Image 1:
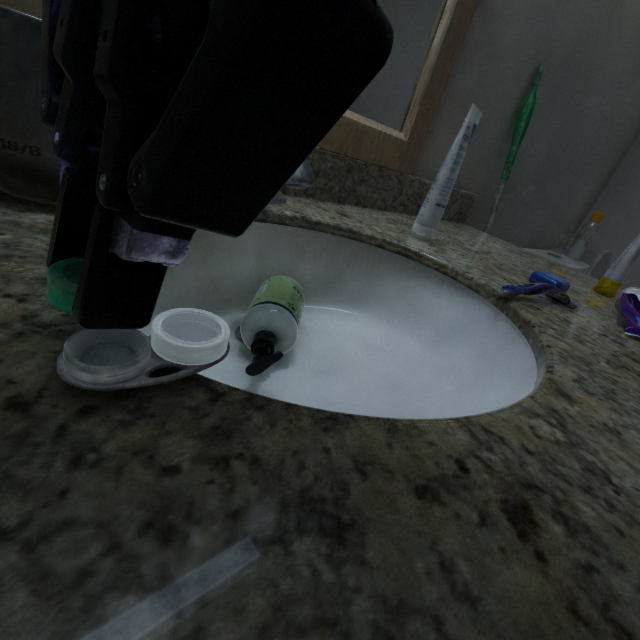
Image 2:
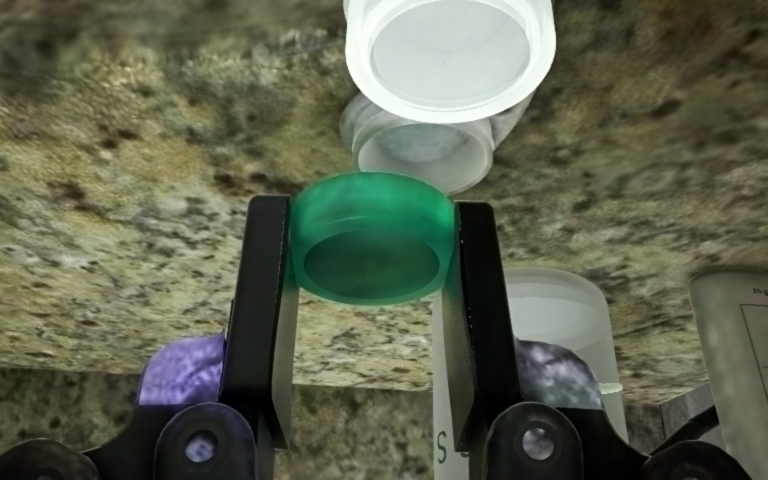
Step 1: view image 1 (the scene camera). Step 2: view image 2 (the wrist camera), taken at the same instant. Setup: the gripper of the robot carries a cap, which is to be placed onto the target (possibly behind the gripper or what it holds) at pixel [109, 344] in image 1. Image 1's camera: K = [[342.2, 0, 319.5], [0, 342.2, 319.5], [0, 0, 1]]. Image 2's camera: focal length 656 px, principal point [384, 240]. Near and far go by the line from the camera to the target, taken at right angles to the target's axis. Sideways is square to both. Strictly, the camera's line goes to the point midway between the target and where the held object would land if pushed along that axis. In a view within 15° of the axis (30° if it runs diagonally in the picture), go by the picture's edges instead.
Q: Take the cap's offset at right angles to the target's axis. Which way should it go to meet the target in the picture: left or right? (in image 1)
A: Right

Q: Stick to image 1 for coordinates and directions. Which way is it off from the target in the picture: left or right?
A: Left

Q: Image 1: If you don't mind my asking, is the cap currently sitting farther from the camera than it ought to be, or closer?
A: farther

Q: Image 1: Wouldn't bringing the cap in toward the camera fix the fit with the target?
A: Yes

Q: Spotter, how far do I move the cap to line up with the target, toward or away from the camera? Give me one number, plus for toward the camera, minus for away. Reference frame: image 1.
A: +9 mm

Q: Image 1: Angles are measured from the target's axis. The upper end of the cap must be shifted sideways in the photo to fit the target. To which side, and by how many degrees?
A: Left, 6°

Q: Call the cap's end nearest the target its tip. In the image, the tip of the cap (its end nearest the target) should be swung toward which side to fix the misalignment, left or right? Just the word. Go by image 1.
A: right

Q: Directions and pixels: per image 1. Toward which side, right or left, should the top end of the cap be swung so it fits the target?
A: left
